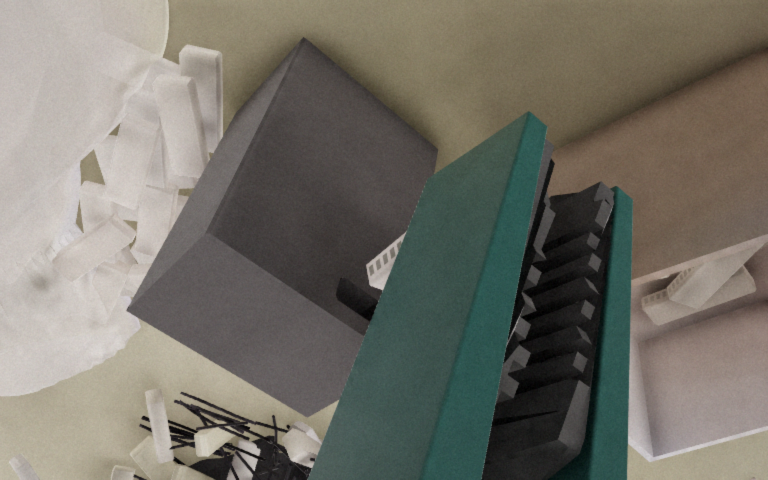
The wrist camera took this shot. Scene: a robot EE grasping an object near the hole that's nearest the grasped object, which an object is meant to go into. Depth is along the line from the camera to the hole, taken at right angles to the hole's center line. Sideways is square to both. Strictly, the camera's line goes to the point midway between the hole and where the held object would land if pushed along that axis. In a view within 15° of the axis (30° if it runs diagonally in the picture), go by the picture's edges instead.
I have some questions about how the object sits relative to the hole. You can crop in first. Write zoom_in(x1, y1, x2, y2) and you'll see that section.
zoom_in(290, 230, 440, 380)
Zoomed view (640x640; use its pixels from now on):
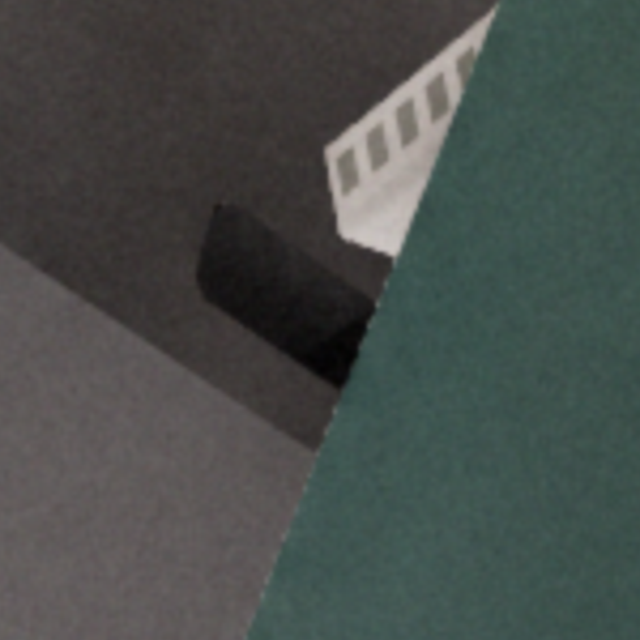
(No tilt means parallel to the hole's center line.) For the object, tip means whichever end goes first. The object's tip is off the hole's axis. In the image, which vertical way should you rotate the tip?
Up
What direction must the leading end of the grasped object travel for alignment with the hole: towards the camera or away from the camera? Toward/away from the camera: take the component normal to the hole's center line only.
Away
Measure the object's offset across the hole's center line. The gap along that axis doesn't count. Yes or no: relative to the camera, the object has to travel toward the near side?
No
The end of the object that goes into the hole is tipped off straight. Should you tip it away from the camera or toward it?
away
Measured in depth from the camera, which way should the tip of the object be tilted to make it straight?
Away from the camera
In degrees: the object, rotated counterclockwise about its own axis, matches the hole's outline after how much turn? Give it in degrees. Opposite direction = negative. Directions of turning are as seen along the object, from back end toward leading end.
-19
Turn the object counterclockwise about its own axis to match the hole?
No
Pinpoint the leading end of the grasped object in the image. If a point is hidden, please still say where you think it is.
(406, 226)
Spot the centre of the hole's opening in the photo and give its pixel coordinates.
(293, 301)
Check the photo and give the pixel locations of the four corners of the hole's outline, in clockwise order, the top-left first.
(217, 191), (390, 312), (369, 411), (190, 289)
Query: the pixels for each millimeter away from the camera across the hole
13.2
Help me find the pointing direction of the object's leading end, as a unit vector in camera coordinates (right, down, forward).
[-0.65, 0.55, 0.52]
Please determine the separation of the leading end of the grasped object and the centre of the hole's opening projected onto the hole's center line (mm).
12.6
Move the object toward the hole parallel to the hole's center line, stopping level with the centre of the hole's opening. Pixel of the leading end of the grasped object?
(238, 341)
